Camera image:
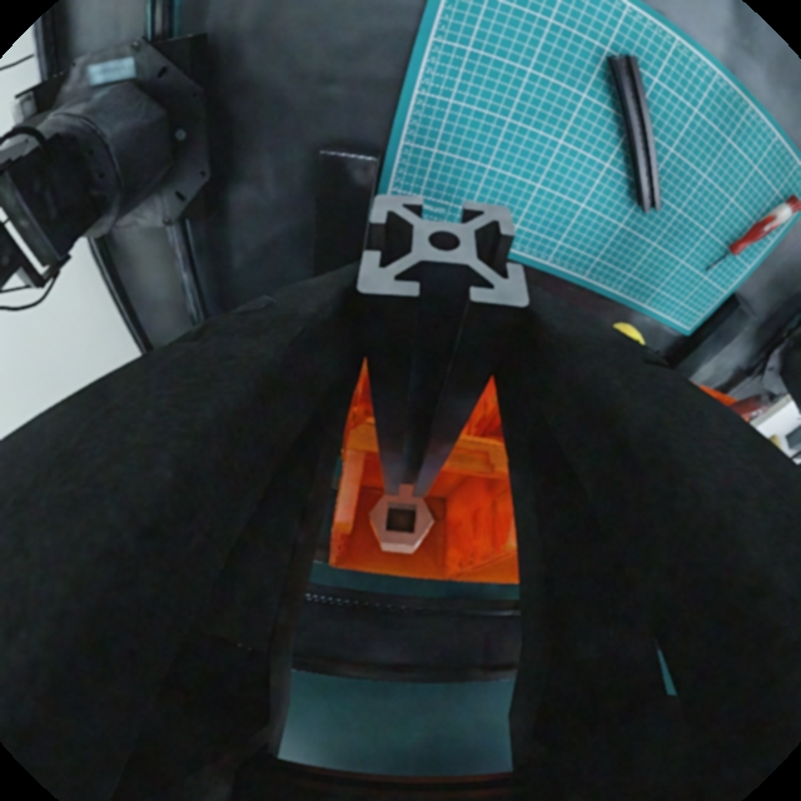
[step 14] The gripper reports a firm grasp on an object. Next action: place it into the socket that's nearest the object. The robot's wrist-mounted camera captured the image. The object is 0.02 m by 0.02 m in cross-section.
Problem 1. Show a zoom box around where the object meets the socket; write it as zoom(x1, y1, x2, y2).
zoom(330, 380, 540, 590)
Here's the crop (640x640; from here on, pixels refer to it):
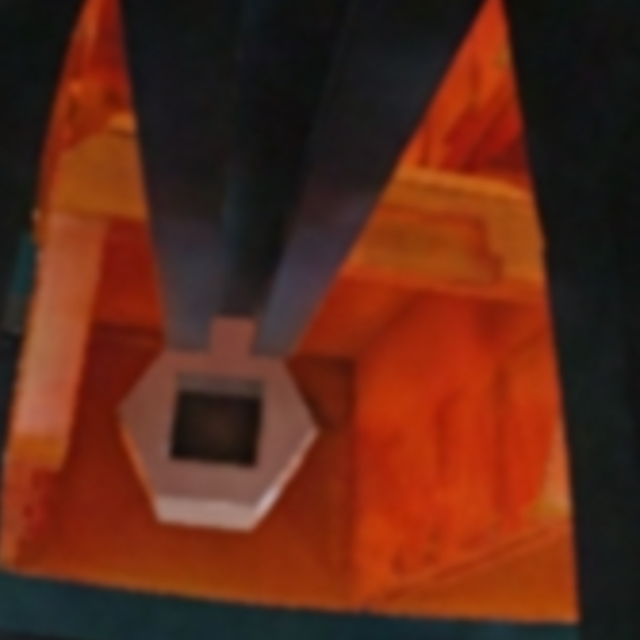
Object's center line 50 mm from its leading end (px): (248, 202)
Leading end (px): (232, 293)
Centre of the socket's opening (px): (216, 418)
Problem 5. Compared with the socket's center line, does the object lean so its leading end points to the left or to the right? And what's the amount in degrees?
0 degrees
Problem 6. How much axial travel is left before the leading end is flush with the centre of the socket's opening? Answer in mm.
Unclear when looking along the axis: roughly 64 to 91 mm. A look from the side would help.
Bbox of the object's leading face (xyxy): [164, 227, 299, 359]
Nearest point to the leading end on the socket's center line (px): (231, 293)
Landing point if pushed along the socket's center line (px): (217, 418)
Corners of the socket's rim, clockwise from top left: (175, 369), (267, 379), (258, 467), (165, 458)
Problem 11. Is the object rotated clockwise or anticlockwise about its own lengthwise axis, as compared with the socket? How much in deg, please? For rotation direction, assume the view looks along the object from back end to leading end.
Anticlockwise, 2 degrees
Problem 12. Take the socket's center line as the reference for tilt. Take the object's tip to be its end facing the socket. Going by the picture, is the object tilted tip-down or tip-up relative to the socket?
tip-up
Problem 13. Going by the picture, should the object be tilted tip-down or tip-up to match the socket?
tip-down
